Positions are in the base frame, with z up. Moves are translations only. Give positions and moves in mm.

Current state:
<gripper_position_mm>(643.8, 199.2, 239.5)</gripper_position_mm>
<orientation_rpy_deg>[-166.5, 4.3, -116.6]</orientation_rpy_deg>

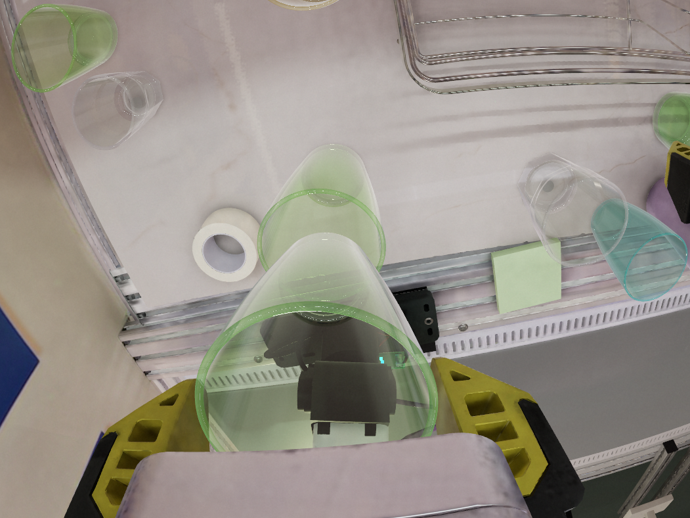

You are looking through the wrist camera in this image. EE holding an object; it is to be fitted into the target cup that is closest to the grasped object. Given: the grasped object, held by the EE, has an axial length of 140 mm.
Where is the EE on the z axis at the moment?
239.5

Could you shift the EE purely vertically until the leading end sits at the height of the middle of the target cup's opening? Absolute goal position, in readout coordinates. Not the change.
(643.8, 199.2, 230.2)

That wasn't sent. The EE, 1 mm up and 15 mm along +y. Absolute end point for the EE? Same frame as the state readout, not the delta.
(643.8, 214.2, 240.5)
